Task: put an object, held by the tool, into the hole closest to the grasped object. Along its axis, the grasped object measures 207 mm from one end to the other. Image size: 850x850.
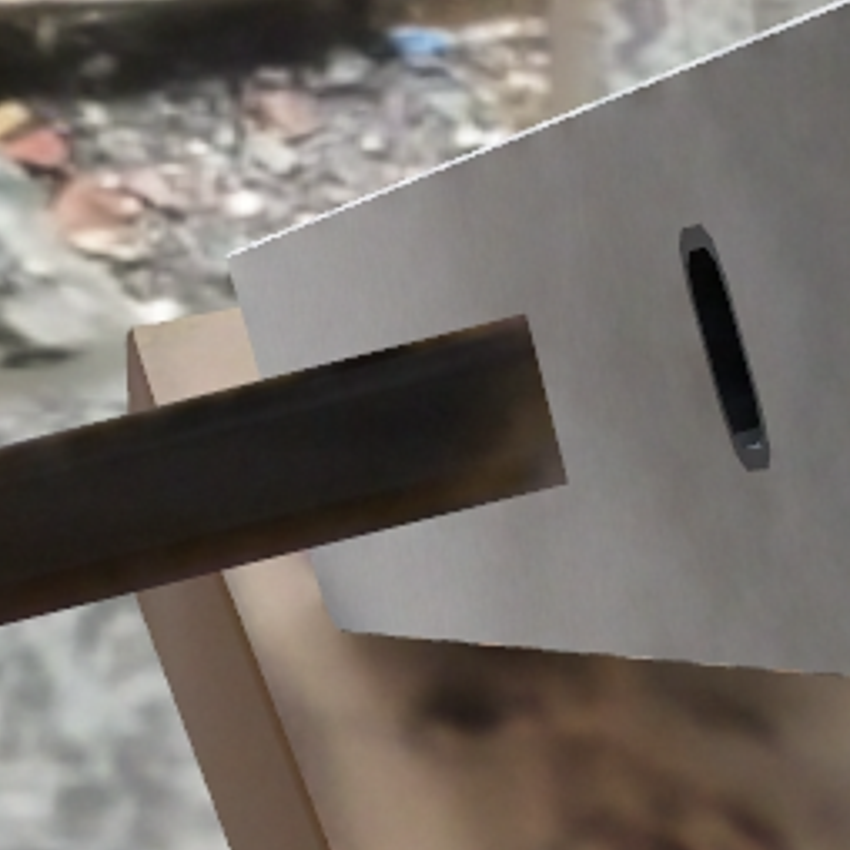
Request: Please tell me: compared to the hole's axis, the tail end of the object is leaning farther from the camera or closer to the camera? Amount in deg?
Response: 12 degrees farther
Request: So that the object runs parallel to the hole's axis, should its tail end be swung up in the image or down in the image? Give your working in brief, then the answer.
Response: Leading end at (547, 398)
20 mm back along its center line: (162, 495)
If it were straight, that would be at (171, 507)
The difference has a component of 15.0 px up in the image
At about 20.07 px/mm, that's 15.0 / 20.07 = 0.7 mm
Its tail end leans asin(0.7 / 20) = 2° that way, so its leading end points down in the image
Answer: down
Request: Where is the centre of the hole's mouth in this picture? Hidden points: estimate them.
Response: (724, 348)
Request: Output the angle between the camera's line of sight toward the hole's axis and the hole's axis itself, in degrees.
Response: 71
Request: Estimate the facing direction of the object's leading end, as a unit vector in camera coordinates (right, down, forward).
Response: [0.97, -0.24, -0.01]
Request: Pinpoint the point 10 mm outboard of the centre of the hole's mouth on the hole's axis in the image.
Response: (542, 401)
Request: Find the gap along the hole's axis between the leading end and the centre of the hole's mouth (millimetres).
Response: 9.8
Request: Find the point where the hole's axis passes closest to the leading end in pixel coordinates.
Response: (547, 400)
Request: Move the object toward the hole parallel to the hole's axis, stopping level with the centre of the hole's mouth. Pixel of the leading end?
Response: (724, 346)
